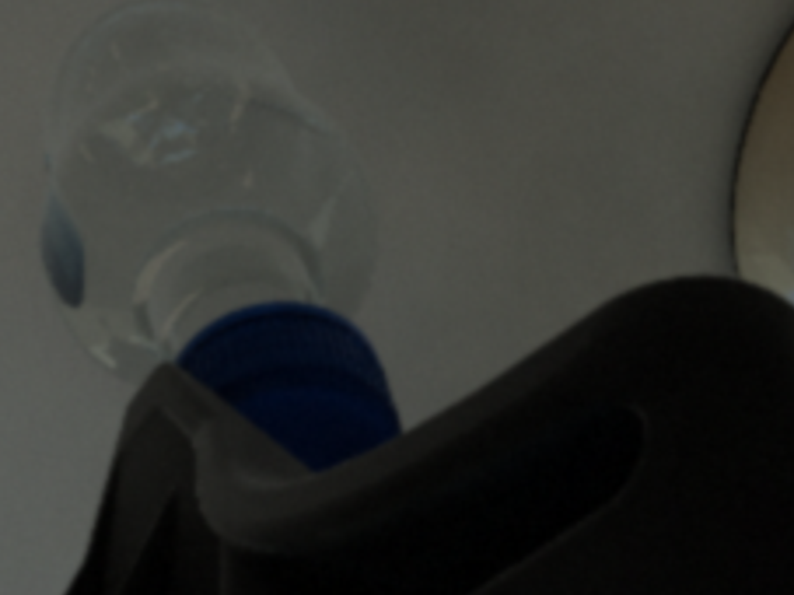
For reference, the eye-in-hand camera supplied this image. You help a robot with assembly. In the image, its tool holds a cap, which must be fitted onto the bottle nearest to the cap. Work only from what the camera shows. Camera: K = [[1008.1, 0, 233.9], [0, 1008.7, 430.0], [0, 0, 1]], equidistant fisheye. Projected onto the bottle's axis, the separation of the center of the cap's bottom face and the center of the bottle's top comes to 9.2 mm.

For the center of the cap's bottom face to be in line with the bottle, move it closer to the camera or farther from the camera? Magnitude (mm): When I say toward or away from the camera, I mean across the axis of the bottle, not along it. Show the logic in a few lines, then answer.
Leading end at (274, 393), bottle at (246, 349)
Gap along the axis ≈ 9.2 mm
Pushed straight on, it lands at (262, 361)
Its miss has a component of 17.1 px farther from the camera
Scale that way ≈ 5.61 px/mm
Offset = 17.1 / 5.61 = 3.0 mm
Answer: 3.0 mm closer

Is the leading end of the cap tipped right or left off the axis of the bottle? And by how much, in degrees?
4° right

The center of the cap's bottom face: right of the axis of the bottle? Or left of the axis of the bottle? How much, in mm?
1.7 mm right

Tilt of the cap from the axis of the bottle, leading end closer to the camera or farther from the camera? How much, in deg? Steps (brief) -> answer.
If it were straight, the cap would be seen about 34° from end-on
It's seen about 39° from end-on
Its tail end leans 39 - 34 = 5° farther from the camera, so its leading end points closer to the camera
Answer: 5° closer

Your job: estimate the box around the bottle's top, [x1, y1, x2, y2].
[160, 270, 330, 423]

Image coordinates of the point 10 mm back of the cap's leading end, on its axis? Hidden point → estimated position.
(284, 438)

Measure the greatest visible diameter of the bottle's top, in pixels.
176

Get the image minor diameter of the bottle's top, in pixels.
149

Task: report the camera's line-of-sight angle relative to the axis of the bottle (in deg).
31

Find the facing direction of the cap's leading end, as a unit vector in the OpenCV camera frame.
[-0.11, -0.64, 0.76]

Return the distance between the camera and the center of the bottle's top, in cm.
15.2 cm

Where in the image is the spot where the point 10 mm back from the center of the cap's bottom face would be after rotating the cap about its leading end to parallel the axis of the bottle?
(287, 432)

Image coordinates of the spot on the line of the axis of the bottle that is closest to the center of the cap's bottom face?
(257, 380)
